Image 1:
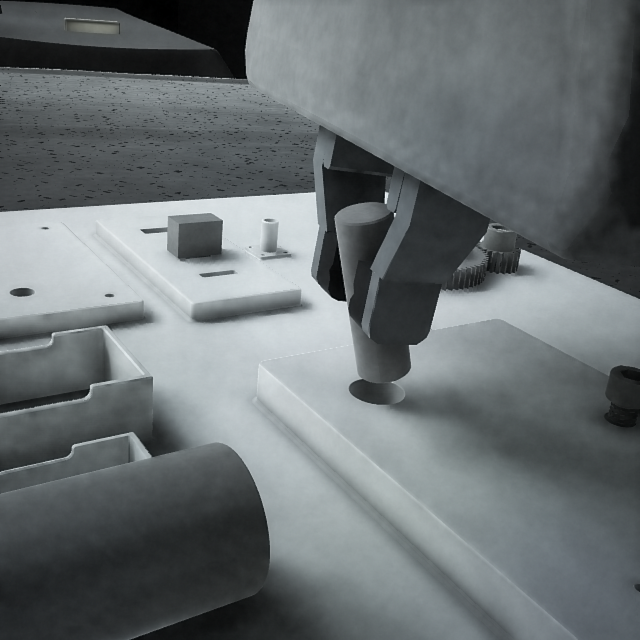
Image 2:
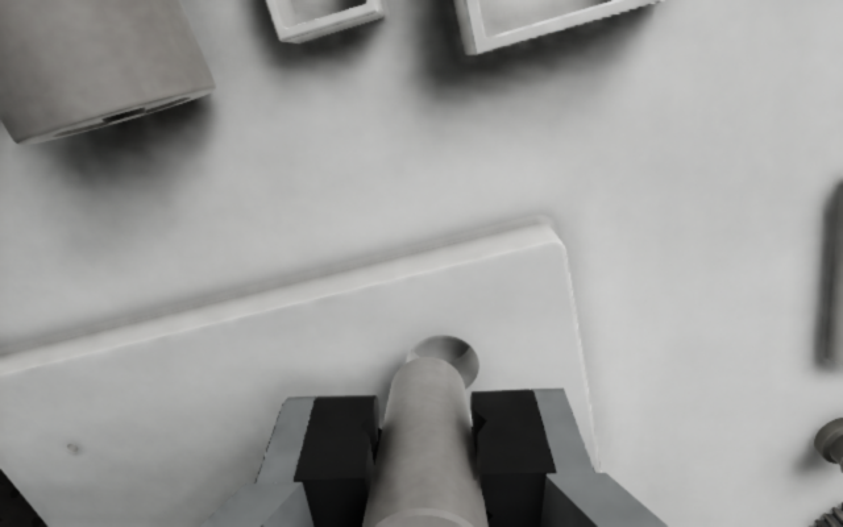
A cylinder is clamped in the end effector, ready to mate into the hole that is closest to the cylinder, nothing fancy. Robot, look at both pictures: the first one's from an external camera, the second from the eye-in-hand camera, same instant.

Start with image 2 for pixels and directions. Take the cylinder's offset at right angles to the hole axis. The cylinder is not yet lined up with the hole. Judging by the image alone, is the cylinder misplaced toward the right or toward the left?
Toward the left
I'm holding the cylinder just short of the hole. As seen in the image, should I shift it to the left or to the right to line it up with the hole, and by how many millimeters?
To the right, 3 mm
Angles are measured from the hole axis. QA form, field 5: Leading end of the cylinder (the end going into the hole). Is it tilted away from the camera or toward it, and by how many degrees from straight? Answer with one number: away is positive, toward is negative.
14.6°
